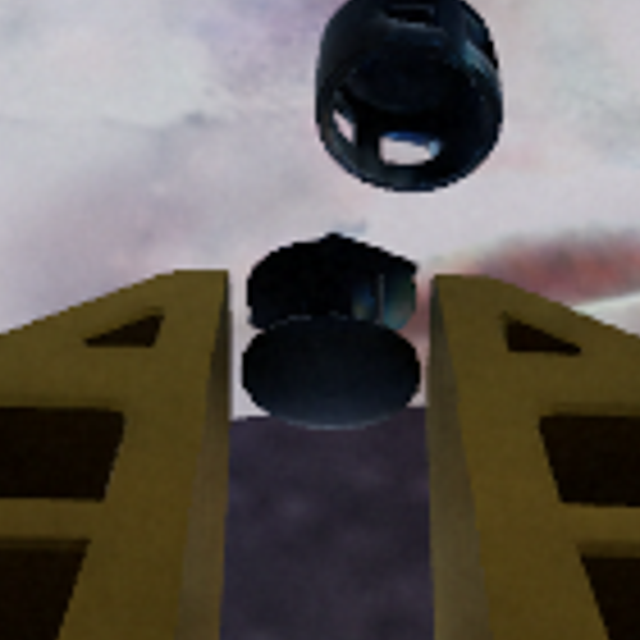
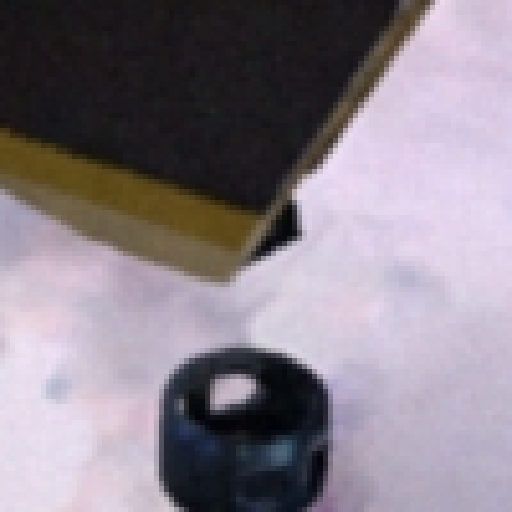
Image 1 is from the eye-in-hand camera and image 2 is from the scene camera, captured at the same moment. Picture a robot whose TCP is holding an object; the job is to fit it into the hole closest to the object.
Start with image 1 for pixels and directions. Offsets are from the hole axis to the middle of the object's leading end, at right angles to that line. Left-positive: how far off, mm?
6.2 mm
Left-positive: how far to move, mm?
-6.2 mm
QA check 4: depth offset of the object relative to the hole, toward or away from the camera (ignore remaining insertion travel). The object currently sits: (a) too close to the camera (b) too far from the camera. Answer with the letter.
b
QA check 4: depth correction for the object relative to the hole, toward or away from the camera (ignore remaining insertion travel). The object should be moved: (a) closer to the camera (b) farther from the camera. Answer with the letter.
a
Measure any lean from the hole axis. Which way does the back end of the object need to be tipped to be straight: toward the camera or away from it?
The back end needs to be tipped toward the camera.
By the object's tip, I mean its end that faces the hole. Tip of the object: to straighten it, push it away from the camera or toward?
Away
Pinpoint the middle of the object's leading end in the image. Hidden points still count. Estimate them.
(330, 288)
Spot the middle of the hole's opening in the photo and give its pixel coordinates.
(408, 121)
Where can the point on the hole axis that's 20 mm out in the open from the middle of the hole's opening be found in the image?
(415, 303)
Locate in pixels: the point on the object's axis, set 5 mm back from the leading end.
(330, 350)
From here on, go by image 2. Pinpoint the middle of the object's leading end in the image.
(232, 230)
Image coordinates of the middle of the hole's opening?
(246, 395)
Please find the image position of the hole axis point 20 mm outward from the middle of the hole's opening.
(257, 227)
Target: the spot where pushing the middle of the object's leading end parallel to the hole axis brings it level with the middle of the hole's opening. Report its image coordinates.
(225, 347)
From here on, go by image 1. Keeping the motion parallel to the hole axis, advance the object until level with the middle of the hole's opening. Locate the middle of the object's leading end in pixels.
(336, 165)
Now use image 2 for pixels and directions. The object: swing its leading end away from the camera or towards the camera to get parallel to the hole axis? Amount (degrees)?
2.9 deg away
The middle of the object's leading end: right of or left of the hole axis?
left
